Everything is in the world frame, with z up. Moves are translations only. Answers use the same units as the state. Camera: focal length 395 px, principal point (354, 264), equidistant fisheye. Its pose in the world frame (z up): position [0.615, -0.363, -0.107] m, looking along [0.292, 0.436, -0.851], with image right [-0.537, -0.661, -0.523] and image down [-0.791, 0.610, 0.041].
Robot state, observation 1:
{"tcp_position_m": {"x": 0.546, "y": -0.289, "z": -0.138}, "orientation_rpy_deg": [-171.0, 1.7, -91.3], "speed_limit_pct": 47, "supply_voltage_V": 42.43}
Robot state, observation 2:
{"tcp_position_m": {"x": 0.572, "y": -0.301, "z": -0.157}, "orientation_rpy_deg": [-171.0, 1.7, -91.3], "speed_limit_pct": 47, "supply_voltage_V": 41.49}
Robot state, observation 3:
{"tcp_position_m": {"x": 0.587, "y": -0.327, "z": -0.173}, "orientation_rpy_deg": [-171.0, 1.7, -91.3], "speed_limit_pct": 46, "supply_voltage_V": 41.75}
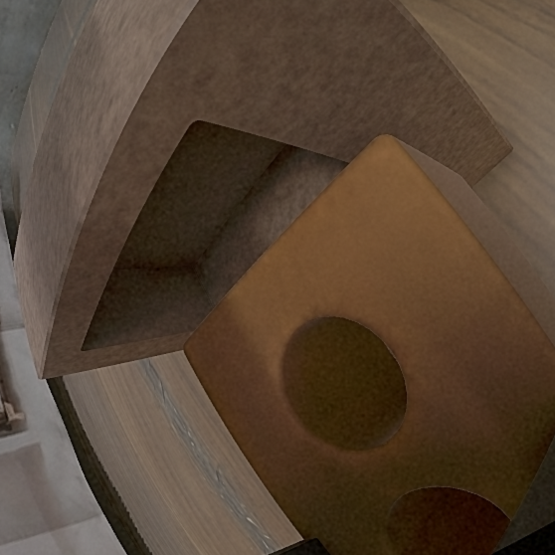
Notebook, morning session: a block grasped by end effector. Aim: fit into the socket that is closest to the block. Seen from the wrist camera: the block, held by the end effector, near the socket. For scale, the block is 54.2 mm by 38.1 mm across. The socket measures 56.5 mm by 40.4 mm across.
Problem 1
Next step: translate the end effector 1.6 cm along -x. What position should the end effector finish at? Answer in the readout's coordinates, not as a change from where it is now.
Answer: {"x": 0.571, "y": -0.327, "z": -0.173}

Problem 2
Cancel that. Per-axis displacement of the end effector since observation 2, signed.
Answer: {"x": 0.015, "y": -0.026, "z": -0.016}

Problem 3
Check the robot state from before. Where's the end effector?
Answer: {"x": 0.587, "y": -0.327, "z": -0.173}
